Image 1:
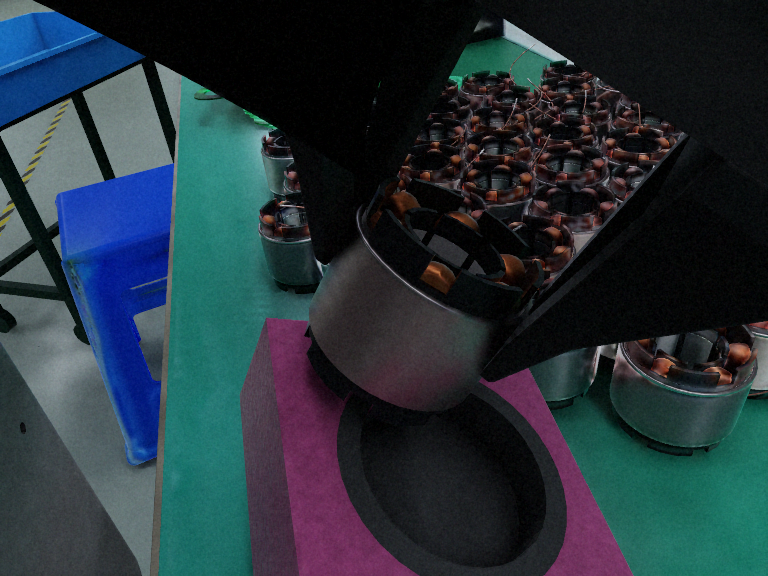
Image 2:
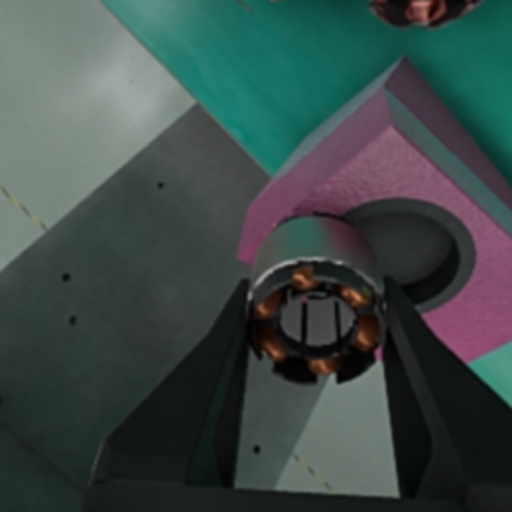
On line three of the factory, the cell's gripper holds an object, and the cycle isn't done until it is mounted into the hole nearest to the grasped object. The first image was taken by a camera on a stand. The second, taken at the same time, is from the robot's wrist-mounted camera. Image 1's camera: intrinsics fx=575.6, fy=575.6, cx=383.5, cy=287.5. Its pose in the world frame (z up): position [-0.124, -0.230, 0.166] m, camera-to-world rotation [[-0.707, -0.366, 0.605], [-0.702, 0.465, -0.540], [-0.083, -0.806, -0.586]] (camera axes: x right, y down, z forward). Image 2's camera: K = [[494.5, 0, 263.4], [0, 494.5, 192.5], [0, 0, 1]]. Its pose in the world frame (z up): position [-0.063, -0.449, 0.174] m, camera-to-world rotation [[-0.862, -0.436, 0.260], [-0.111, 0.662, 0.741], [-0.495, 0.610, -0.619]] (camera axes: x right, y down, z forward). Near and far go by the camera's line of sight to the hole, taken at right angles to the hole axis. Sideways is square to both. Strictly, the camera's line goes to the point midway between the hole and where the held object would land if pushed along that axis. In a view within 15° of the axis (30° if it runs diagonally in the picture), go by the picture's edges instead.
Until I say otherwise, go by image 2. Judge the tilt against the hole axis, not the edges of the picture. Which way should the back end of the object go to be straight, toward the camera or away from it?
Away from the camera, by 9°.
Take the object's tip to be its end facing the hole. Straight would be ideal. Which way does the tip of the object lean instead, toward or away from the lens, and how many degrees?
Away from the lens, 9°
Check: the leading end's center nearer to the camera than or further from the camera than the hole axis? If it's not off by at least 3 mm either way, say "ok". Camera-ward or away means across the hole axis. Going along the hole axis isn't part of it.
nearer
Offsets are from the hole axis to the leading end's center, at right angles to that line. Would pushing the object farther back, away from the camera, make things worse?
No
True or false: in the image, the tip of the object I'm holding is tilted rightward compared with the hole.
False
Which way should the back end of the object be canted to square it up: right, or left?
It should be canted left.
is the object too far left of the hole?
yes
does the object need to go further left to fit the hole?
no
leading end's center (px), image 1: (380, 360)
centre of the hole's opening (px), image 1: (455, 463)
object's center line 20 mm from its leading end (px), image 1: (417, 301)
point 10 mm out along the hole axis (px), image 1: (474, 440)
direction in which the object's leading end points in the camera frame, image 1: [-0.44, 0.75, 0.49]
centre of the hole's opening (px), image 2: (393, 263)
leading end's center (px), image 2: (315, 261)
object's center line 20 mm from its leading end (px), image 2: (315, 292)
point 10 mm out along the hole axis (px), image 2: (396, 281)
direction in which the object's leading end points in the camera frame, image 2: [0.10, -0.40, 0.91]
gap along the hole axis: 6.7 mm
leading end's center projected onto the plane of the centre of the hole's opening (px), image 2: (315, 249)
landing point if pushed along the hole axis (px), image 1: (371, 377)
